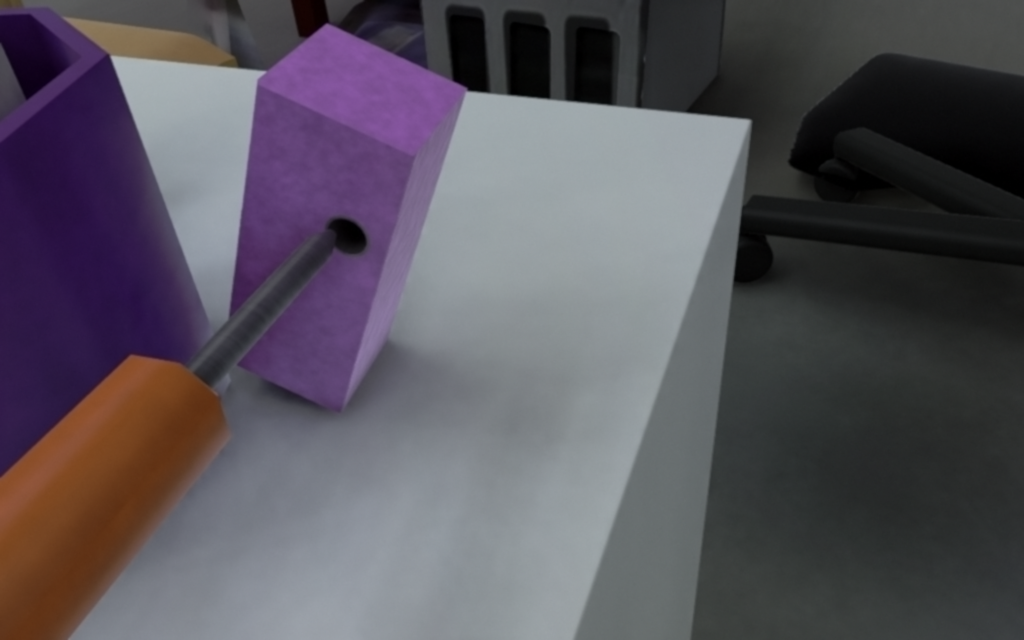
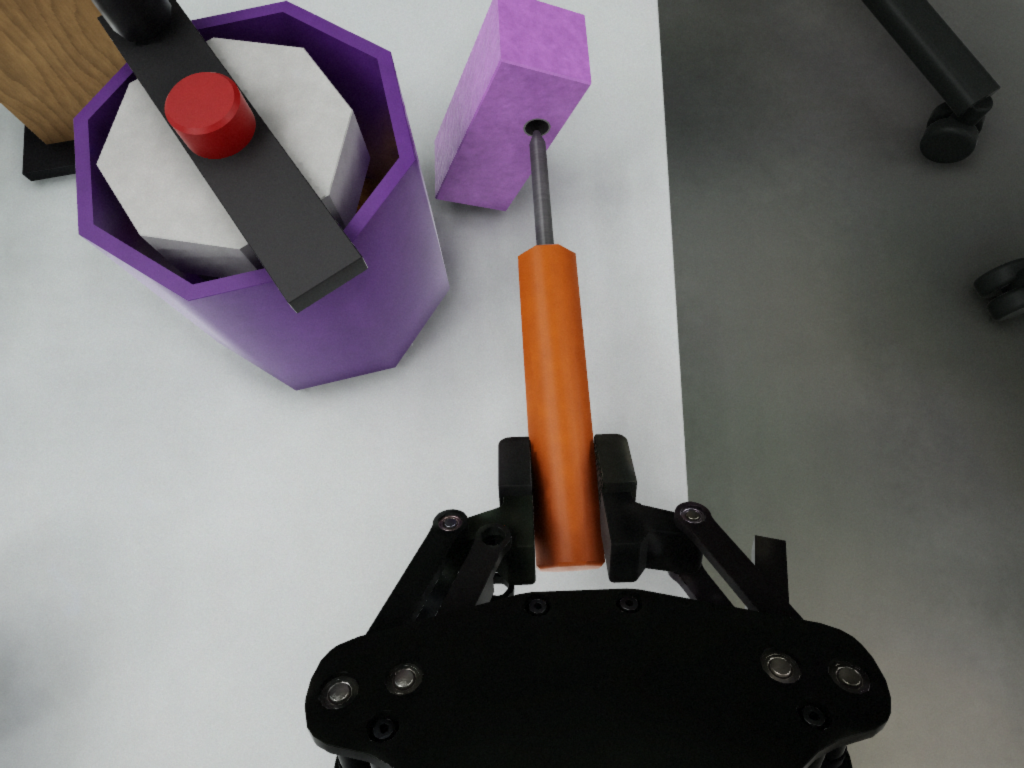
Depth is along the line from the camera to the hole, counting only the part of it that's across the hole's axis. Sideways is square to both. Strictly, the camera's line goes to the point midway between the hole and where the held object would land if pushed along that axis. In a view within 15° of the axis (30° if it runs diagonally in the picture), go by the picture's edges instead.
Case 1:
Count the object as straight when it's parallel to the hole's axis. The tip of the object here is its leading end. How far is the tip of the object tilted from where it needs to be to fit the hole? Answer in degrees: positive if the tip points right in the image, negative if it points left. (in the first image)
+2°

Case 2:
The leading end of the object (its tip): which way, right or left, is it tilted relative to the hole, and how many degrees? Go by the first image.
Right, 2°

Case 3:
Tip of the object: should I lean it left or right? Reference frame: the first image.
Left.

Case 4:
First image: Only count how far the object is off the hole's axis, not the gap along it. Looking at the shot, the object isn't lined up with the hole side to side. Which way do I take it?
Right

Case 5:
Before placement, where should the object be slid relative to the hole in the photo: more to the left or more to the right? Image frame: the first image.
It should be slid more to the right.

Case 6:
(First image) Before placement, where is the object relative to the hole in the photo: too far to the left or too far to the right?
It's too far to the left.

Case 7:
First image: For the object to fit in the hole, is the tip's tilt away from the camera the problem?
Yes

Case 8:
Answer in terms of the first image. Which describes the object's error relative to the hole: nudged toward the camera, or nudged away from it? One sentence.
It's nudged toward the camera.

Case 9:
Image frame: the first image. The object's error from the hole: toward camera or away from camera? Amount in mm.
Toward camera, 2 mm.
